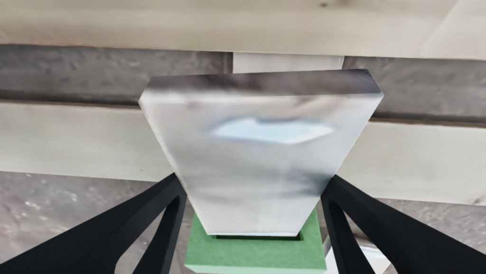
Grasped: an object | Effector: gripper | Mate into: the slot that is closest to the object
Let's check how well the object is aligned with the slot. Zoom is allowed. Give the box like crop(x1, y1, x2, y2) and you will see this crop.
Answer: crop(110, 24, 360, 274)
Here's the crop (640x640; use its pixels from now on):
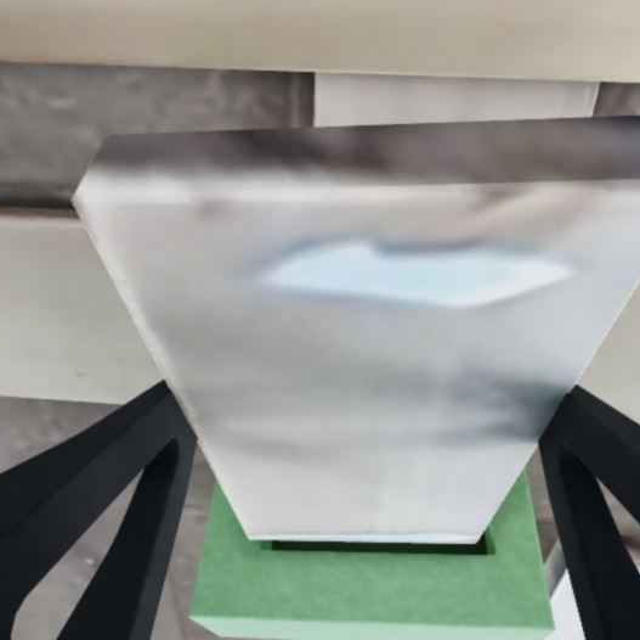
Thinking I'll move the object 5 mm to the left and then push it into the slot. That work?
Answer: Not yet. That move goes the wrong way. Tilt the object's rear end 3° to the left, pivoting on its leading end. Move the object 5 mm to the right. Then guide it straight in.
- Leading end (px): [360, 520]
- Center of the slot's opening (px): [375, 524]
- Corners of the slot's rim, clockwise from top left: [266, 497], [489, 500], [496, 555], [259, 550]
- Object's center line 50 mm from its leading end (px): [360, 465]
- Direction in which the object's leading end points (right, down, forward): [0.03, 0.64, 0.77]
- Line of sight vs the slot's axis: 17°
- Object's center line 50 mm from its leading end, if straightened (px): [349, 462]
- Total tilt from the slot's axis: 3°
